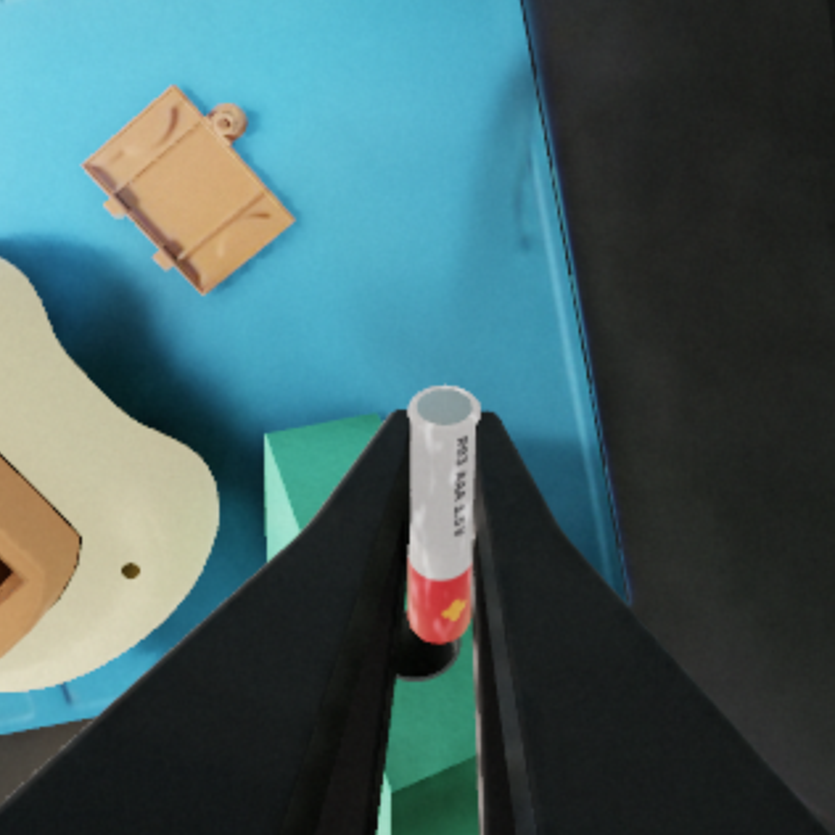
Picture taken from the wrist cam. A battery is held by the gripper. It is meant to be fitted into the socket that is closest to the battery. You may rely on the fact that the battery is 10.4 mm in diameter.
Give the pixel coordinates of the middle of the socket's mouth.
[416, 642]
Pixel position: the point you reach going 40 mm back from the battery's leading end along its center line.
[444, 427]
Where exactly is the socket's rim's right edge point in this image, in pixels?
[456, 642]
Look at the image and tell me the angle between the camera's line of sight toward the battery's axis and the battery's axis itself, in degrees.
37°
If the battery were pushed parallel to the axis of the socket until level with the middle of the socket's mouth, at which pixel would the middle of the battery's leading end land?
[437, 688]
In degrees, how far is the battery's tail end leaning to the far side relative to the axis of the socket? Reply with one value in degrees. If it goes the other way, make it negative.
-11
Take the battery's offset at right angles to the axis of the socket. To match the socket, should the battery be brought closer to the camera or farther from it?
Farther
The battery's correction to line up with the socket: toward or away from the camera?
Away
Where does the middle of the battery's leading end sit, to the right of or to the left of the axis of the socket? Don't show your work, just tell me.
Right
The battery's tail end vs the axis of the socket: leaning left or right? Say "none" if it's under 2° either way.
none
